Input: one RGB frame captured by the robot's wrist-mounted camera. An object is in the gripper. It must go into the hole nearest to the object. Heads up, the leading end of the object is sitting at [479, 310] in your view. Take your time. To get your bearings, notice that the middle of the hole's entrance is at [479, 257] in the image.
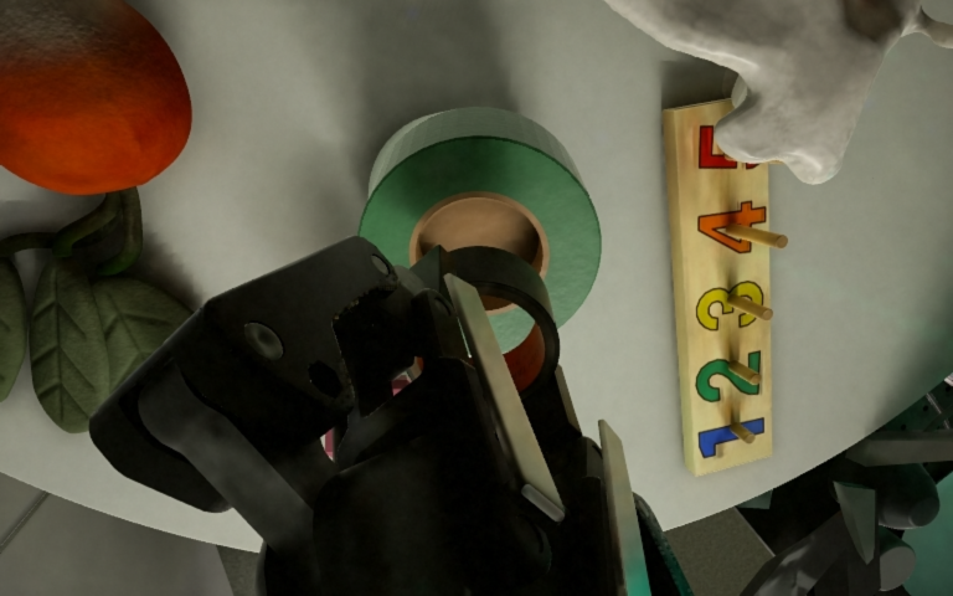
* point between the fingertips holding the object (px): [478, 322]
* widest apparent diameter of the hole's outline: 127 px
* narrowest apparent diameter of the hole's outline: 113 px
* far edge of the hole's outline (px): [480, 311]
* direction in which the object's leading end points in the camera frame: [-0.01, -0.48, 0.88]
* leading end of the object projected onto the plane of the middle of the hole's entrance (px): [478, 264]

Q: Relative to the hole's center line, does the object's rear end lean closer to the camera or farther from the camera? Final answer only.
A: closer

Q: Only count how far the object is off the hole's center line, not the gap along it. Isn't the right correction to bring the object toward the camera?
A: Yes

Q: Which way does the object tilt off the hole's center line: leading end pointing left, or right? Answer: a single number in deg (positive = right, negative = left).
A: 0
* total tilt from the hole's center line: 3 degrees
